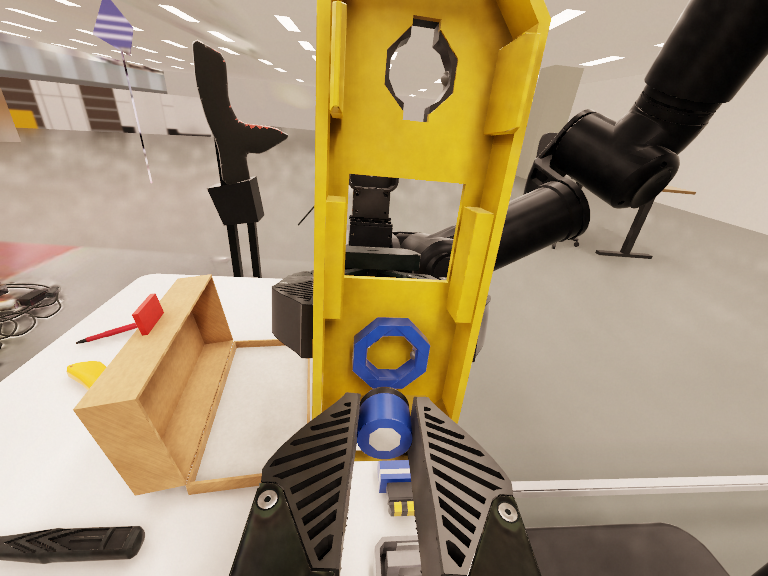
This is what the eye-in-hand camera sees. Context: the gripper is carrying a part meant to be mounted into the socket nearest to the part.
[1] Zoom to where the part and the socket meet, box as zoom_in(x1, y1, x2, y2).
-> zoom_in(310, 310, 480, 480)
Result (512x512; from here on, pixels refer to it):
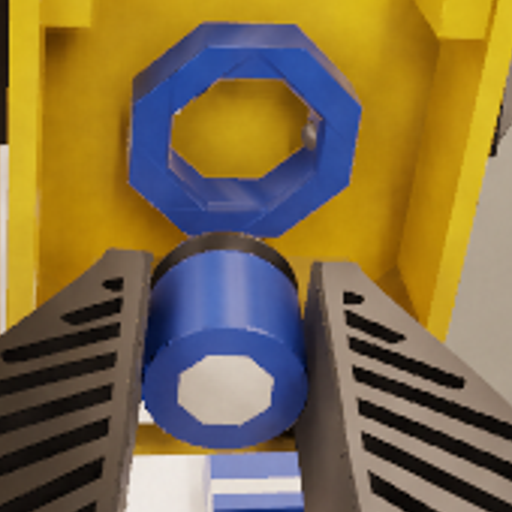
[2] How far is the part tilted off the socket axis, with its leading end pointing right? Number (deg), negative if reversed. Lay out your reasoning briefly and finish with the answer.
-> Leading end at [222, 282]
10 mm back along its center line: [224, 334]
If it were straight, that would be at [231, 333]
The difference has a component of 7.1 px left
At about 7.25 px/mm, that's 7.1 / 7.25 = 1.0 mm
Its back end leans asin(1.0 / 10) = 6° that way, so its leading end points right
So: 6
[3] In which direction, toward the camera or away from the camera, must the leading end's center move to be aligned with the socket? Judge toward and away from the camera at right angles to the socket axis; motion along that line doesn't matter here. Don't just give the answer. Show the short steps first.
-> Leading end at [222, 282], socket at [244, 147]
Gap along the axis ≈ 15.7 mm
Pushed straight in, it lands at [211, 213]
Its miss has a component of 58.6 px away from the camera
Scale that way ≈ 5.11 px/mm
Offset = 58.6 / 5.11 = 11.5 mm
So: Toward
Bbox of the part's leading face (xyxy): [152, 225, 293, 335]
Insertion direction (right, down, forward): [-0.11, -0.38, 0.92]
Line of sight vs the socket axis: 36°
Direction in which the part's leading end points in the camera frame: [-0.02, -0.39, 0.92]
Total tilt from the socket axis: 6°
